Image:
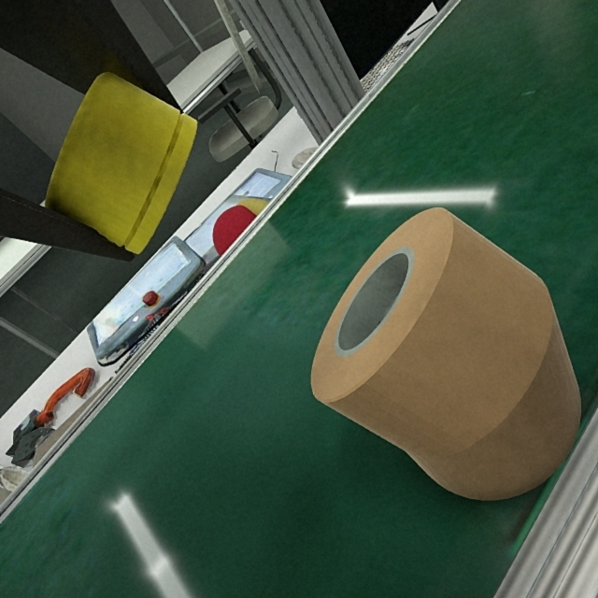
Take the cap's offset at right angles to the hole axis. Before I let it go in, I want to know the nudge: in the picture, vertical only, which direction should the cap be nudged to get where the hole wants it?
Up

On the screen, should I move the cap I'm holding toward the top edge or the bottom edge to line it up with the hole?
top

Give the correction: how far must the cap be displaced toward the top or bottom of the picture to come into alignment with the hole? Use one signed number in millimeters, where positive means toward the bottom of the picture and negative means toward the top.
-4.1 mm

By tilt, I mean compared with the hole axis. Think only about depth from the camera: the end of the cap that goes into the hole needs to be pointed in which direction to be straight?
Toward the camera

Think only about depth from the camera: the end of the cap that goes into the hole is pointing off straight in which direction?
Away from the camera

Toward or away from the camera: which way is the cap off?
Toward the camera

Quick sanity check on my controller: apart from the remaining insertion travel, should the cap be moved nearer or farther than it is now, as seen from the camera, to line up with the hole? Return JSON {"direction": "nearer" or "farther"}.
{"direction": "farther"}

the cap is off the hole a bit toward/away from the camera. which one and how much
toward, 23.9 mm

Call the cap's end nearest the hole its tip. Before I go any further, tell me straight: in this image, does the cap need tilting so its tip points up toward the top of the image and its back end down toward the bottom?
No

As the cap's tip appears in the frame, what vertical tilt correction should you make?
Tip tilted down

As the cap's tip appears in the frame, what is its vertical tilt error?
Tip tilted up
